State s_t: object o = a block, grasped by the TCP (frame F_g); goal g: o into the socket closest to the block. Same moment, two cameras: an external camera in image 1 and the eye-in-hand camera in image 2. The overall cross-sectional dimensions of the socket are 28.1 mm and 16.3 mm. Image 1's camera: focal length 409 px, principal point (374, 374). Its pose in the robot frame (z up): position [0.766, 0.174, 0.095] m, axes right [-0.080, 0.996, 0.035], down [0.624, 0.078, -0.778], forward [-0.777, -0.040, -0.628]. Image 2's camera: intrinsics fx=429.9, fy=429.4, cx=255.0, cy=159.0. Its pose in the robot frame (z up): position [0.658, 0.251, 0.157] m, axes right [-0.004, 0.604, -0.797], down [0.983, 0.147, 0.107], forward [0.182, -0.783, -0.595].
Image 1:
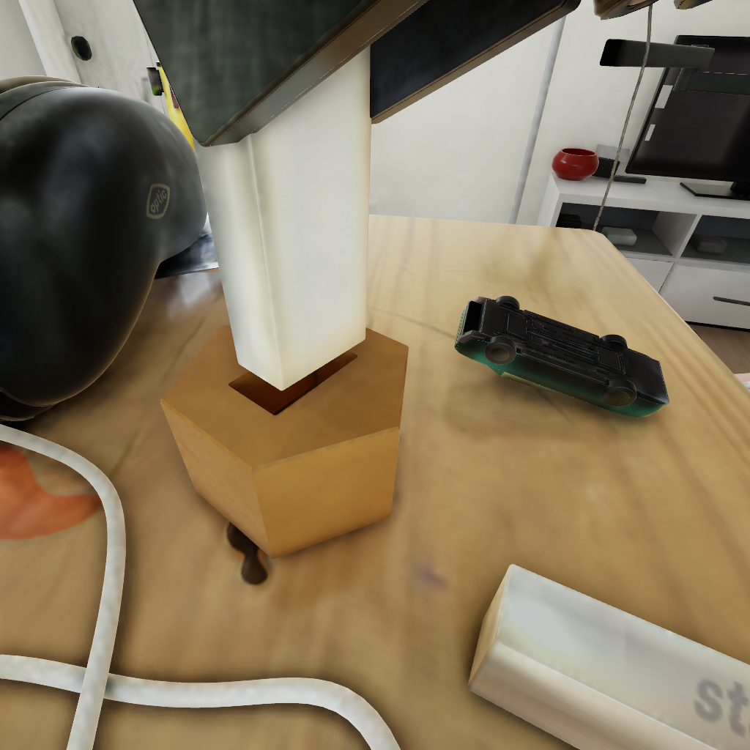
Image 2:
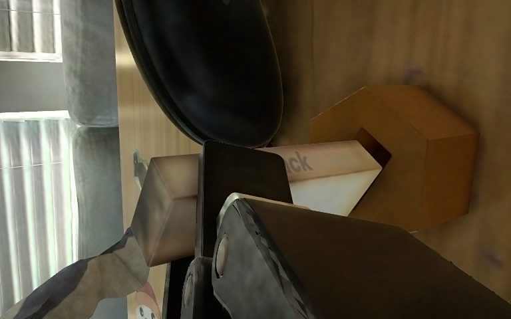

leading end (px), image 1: (305, 351)
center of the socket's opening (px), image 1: (296, 369)
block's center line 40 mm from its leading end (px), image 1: (289, 153)
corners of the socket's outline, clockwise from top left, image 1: (226, 384), (312, 333), (358, 356), (275, 416)
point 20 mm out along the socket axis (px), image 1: (288, 295)
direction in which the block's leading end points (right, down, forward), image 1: [-0.04, 0.79, 0.61]
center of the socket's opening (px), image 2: (357, 169)
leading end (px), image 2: (350, 180)
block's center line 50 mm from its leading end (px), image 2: (233, 200)
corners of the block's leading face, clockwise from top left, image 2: (356, 139), (383, 167), (345, 220), (322, 191)
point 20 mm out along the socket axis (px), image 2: (319, 176)
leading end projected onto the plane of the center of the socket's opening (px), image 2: (364, 177)
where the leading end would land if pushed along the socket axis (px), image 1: (307, 377)

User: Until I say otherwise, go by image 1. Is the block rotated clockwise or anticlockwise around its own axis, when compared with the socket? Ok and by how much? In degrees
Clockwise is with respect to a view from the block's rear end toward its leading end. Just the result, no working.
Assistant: clockwise, 2 degrees

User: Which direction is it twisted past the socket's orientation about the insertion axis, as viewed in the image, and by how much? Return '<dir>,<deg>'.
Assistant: clockwise,2

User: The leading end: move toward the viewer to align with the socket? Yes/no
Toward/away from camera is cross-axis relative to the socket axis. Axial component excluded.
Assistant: no

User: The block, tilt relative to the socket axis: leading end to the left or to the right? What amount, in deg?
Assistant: 0 degrees

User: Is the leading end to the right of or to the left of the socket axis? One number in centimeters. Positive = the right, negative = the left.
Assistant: 0.25

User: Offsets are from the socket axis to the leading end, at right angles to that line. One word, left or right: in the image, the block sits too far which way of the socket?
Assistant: right

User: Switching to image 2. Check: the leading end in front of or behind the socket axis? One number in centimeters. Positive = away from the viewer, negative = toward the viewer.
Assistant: -0.23

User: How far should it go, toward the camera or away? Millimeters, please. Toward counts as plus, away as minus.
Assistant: -2.3 mm
